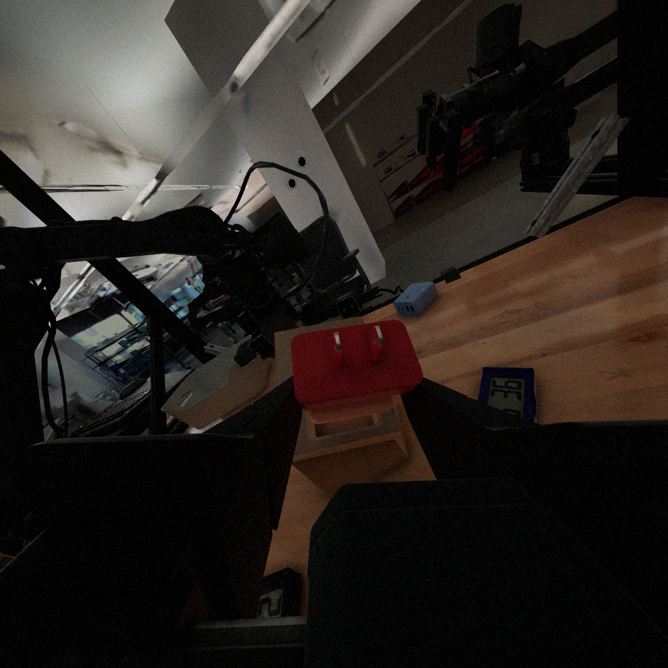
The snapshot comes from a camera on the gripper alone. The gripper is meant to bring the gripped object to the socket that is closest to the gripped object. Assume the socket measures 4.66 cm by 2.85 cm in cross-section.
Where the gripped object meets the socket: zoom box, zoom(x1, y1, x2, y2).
zoom(240, 290, 440, 490)
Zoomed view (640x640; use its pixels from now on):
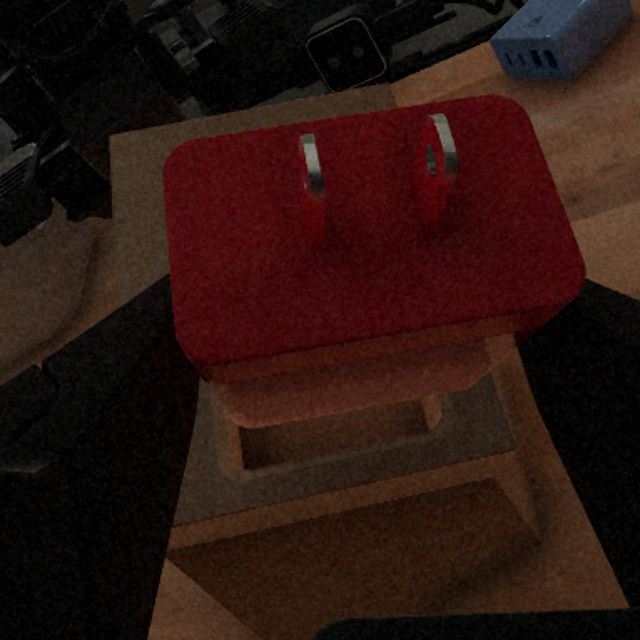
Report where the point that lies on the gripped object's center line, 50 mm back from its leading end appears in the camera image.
(362, 231)
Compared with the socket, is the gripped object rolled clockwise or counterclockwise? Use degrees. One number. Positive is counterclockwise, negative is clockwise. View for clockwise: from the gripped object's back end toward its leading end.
-1.5
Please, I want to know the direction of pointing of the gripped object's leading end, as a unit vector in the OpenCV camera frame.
[0.01, 0.48, 0.88]
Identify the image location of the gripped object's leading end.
(343, 332)
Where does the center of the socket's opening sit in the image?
(326, 383)
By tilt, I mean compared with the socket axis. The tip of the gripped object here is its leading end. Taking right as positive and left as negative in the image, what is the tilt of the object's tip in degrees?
-2.7°
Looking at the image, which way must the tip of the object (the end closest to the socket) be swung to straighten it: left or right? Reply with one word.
right
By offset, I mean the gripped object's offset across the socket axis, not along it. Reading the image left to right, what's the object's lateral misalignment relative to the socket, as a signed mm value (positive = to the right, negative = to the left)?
+4 mm
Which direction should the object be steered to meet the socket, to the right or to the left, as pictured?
It should be steered to the left.
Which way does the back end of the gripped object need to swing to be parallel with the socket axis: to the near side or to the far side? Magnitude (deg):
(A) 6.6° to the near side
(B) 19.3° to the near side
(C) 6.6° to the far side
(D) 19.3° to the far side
C
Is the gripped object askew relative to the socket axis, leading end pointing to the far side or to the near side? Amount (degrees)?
far side, 6.6°
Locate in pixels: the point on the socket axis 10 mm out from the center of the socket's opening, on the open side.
(325, 370)
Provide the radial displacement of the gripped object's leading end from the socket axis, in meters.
0.004 m
